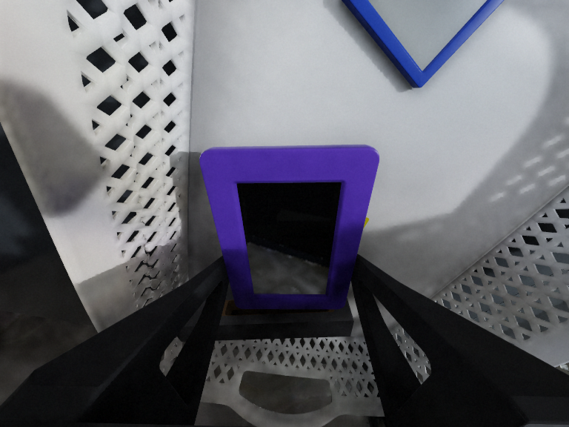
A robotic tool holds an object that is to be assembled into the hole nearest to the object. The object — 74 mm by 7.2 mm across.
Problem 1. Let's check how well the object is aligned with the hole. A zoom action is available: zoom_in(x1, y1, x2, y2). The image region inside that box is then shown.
zoom_in(150, 60, 470, 380)
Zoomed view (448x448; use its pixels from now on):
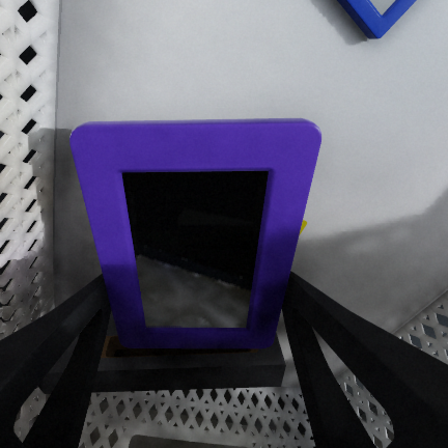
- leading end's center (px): (195, 343)
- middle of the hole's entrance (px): (178, 343)
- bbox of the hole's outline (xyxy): [104, 330, 252, 357]
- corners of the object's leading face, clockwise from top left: (127, 336), (265, 336), (269, 350), (123, 349)
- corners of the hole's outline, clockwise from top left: (110, 336), (248, 330), (252, 351), (104, 357)
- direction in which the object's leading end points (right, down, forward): [0.02, 0.86, 0.51]
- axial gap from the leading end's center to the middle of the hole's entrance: 12.4 mm
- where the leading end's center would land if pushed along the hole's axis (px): (197, 356)

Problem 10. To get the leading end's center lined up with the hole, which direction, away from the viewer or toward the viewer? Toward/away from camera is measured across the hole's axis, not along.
away

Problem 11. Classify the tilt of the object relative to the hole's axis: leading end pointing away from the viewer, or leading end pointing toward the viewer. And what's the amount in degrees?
2 deg toward

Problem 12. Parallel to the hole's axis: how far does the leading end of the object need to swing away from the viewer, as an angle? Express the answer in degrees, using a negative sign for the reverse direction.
2

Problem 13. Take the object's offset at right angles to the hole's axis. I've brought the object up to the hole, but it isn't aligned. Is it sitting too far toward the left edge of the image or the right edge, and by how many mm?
The right edge, 9.3 mm

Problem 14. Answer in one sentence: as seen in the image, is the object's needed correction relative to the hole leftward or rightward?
Its needed correction is leftward.
